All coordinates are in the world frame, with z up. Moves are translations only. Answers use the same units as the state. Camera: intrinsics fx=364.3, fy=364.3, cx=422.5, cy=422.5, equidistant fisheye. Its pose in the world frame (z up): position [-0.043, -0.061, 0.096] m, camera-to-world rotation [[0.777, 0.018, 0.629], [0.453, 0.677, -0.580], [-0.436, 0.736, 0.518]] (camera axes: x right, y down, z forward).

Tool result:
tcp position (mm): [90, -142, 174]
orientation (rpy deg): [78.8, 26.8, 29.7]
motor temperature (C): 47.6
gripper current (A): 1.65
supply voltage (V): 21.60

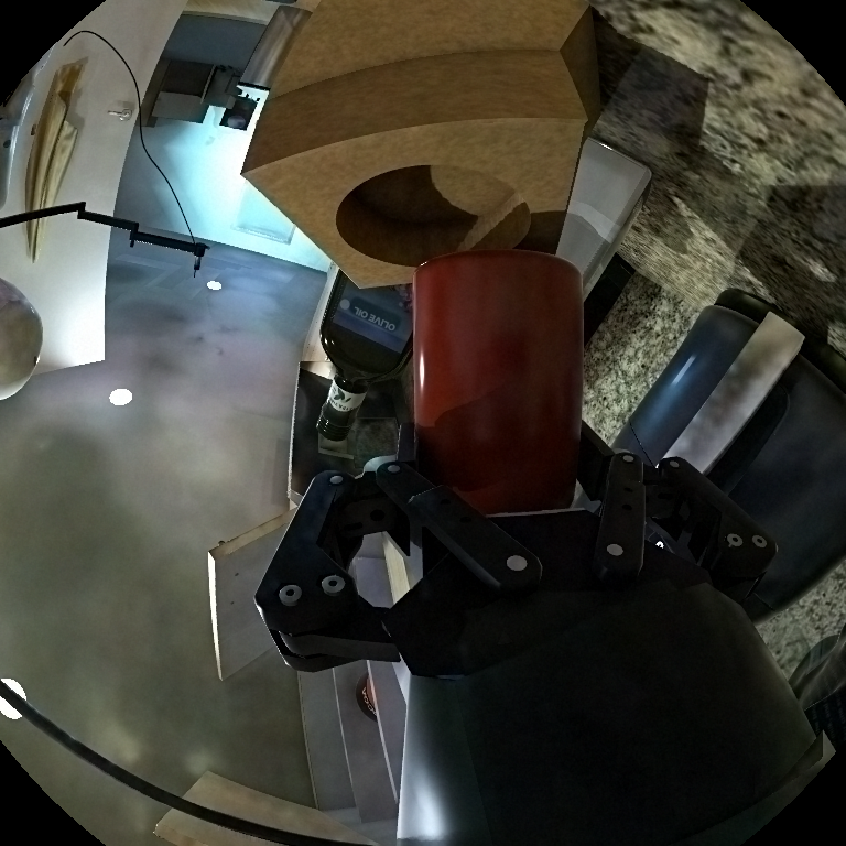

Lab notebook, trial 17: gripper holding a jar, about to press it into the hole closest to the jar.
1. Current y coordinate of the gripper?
-142 mm
